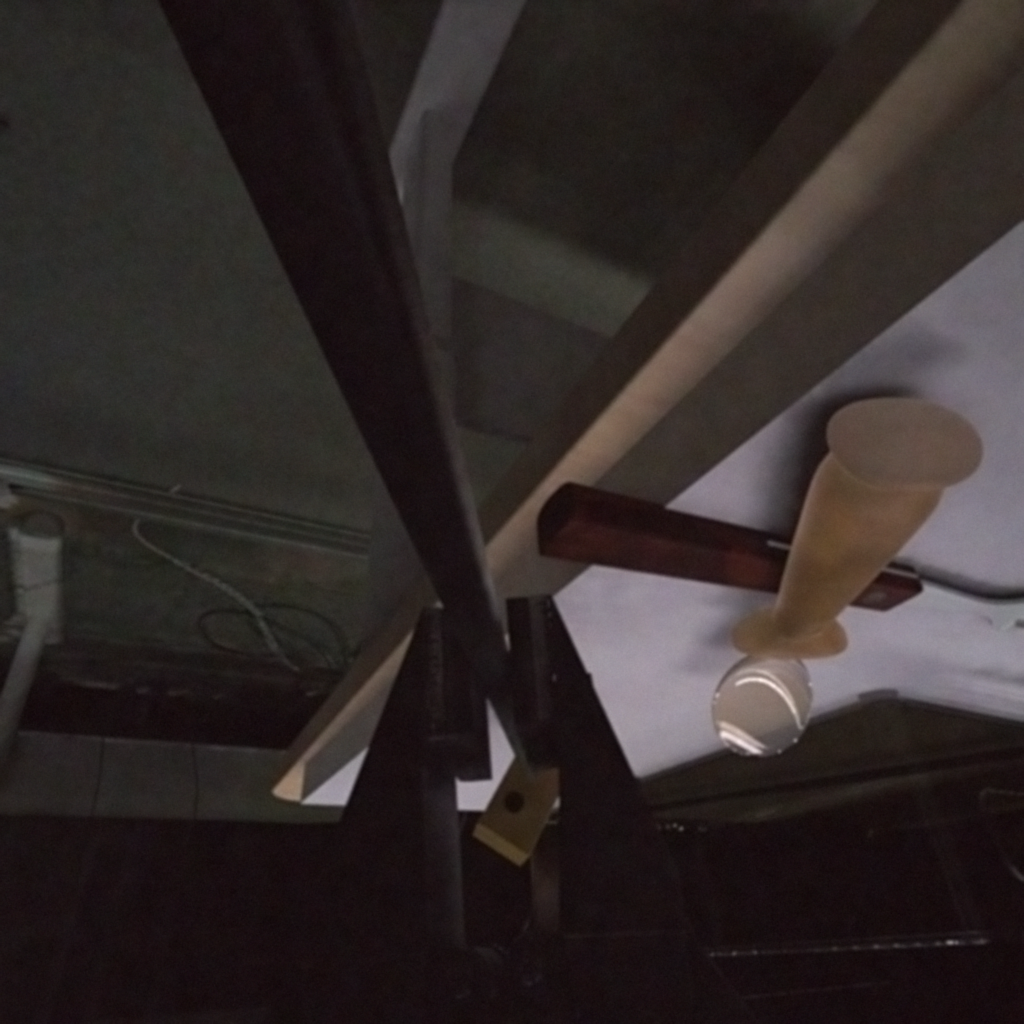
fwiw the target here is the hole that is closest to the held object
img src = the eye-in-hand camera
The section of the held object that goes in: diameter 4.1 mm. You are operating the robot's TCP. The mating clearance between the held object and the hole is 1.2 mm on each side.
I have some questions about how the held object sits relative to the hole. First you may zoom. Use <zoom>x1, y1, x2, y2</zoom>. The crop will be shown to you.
<zoom>470, 700, 580, 810</zoom>
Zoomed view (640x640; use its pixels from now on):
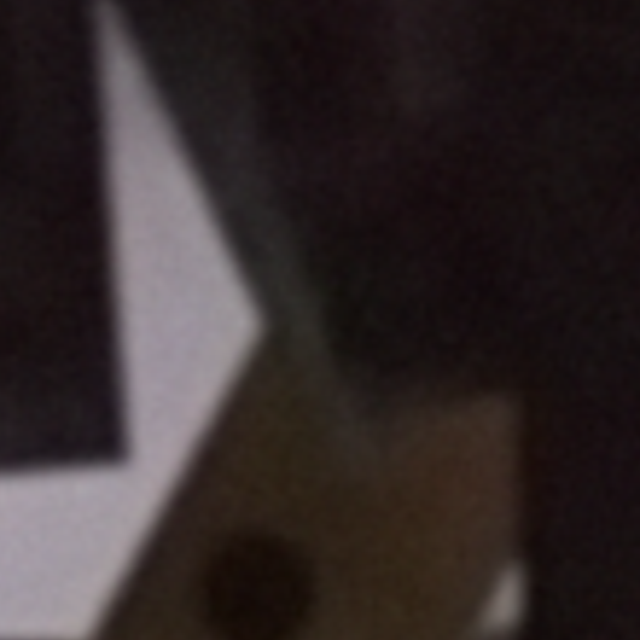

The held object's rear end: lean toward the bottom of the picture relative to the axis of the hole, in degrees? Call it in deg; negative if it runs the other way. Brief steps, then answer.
Leading end at (359, 448)
50 mm back along its center line: (307, 299)
If it were straight, that would be at (508, 186)
The difference has a component of 112.7 px toward the bottom of the picture
At about 23.04 px/mm, that's 112.7 / 23.04 = 4.9 mm
Its rear end leans asin(4.9 / 50) = 6° that way, so its leading end points toward the top of the picture
So: 6

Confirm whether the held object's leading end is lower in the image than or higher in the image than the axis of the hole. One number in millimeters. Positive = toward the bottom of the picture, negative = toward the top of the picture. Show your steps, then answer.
Leading end at (359, 448), hole at (257, 592)
Gap along the axis ≈ 1.6 mm
Pushed straight in, it lands at (355, 455)
Its miss has a component of 139.5 px toward the top of the picture
Scale that way ≈ 19.28 px/mm
Offset = 139.5 / 19.28 = 7.2 mm
So: -7.2

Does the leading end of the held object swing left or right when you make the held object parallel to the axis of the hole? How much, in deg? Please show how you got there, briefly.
Leading end at (359, 448)
50 mm back along its center line: (307, 299)
If it were straight, that would be at (508, 186)
The difference has a component of 199.4 px left
At about 22.35 px/mm, that's 199.4 / 22.35 = 8.9 mm
Its rear end leans asin(8.9 / 50) = 10° that way, so its leading end points right
So: left, 10 degrees
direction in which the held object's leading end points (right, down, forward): [0.07, 0.48, 0.87]
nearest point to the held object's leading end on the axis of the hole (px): (260, 586)
